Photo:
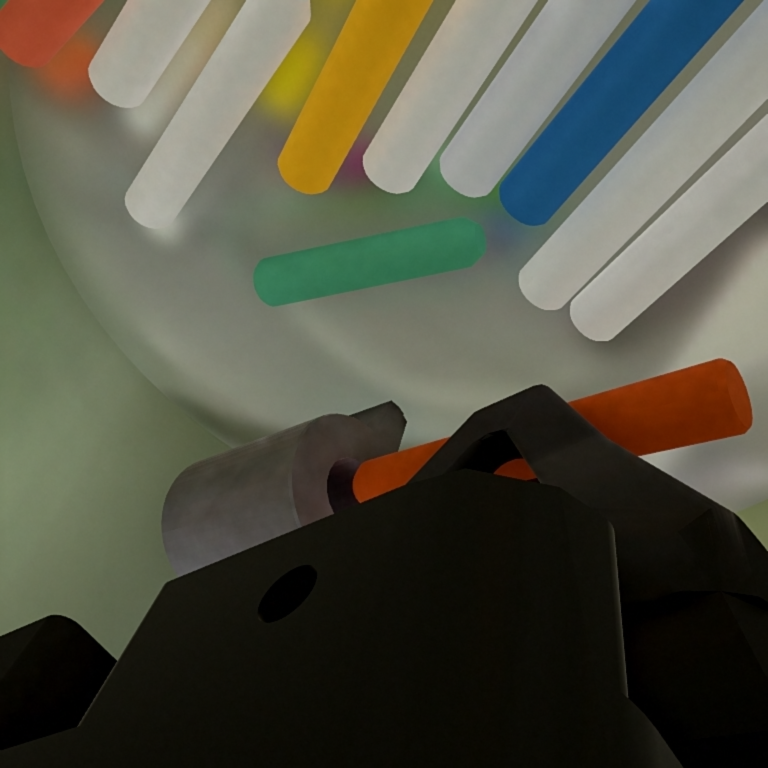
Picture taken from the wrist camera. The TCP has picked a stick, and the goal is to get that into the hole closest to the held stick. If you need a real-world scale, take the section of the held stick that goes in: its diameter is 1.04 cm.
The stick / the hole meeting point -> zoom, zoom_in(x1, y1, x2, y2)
zoom_in(310, 400, 440, 530)
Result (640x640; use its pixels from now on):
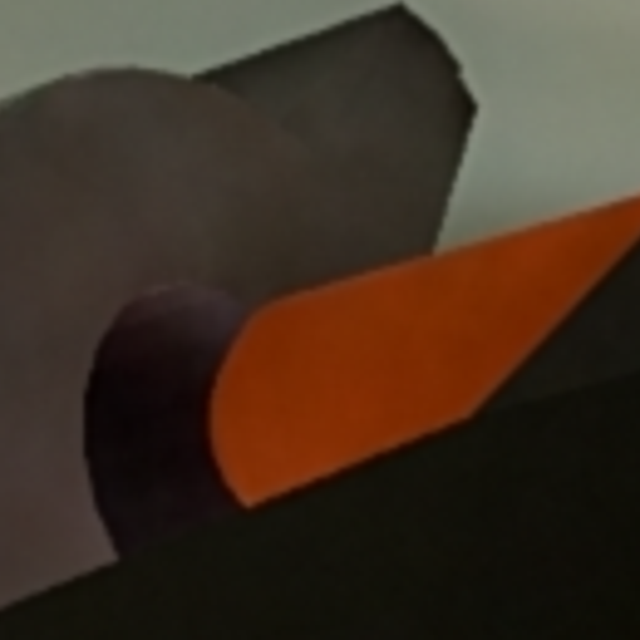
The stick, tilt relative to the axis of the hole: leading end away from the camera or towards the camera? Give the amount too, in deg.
away, 1°
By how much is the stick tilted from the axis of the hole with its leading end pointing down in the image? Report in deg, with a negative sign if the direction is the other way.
-1
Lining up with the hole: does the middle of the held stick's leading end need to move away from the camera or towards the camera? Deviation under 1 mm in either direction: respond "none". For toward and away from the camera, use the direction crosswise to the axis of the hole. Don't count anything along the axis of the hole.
towards
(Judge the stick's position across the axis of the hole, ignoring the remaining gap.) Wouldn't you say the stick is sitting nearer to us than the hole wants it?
No
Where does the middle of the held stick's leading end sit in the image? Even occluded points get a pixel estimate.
[268, 434]
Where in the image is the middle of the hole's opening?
[210, 458]
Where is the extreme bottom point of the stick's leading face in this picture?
[295, 541]
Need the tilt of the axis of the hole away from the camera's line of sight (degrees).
48°
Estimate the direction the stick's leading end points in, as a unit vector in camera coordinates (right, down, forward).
[-0.74, 0.27, 0.61]
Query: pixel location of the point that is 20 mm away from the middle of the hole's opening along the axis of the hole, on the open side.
[604, 351]
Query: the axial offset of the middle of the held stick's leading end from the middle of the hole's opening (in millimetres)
1.3 mm
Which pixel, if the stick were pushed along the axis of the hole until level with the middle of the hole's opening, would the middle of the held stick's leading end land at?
[244, 440]
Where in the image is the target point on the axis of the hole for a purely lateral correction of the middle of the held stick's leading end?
[234, 451]
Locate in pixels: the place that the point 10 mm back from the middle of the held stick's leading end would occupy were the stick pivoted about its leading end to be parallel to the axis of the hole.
[457, 382]
